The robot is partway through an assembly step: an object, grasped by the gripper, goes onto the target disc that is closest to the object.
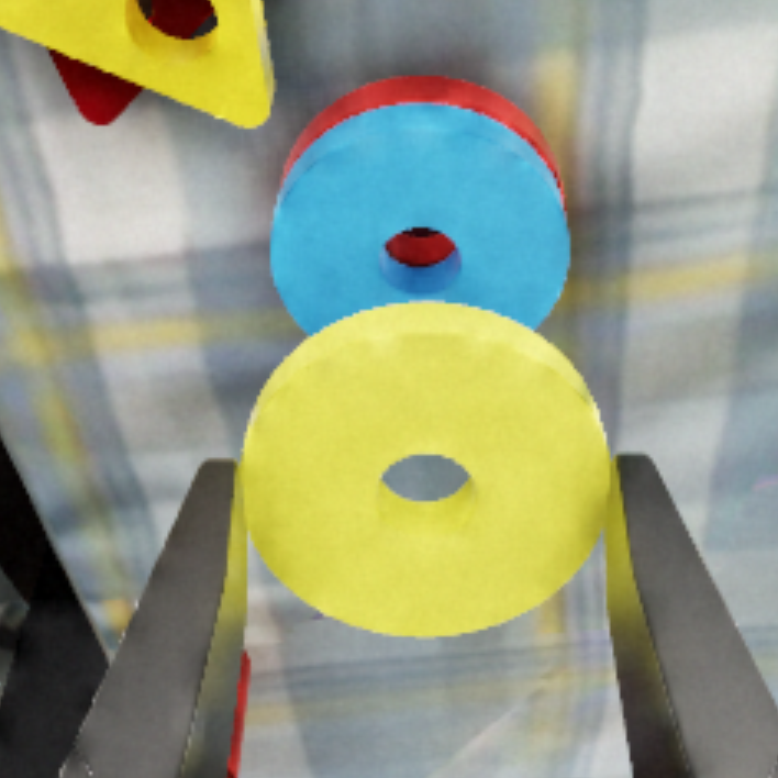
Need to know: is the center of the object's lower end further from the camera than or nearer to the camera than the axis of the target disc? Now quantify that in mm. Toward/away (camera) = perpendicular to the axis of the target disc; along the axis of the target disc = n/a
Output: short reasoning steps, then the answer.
Leading end at (424, 460), target disc at (420, 262)
Gap along the axis ≈ 38.3 mm
Pushed straight on, it lands at (421, 278)
Its miss has a component of 16.1 px further from the camera
Scale that way ≈ 5.56 px/mm
Offset = 16.1 / 5.56 = 2.9 mm
Answer: further, 2.9 mm

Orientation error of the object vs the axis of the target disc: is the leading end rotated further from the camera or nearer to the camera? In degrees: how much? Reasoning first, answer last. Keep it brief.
If it were straight, the object would be seen about 44° from end-on
It's seen about 34° from end-on
Its back end leans 44 - 34 = 10° nearer to the camera, so its leading end points further from the camera
Answer: further, 10°

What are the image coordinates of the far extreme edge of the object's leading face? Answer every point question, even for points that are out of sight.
(427, 598)

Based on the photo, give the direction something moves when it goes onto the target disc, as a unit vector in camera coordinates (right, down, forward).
[-0.01, -0.65, 0.76]

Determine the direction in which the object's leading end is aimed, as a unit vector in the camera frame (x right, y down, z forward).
[-0.01, -0.50, 0.87]

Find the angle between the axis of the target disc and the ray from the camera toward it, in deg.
35°

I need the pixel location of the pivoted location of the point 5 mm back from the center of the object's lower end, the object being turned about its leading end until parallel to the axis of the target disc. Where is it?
(425, 489)

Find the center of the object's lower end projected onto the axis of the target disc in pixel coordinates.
(423, 443)

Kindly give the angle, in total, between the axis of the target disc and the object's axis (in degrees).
11°
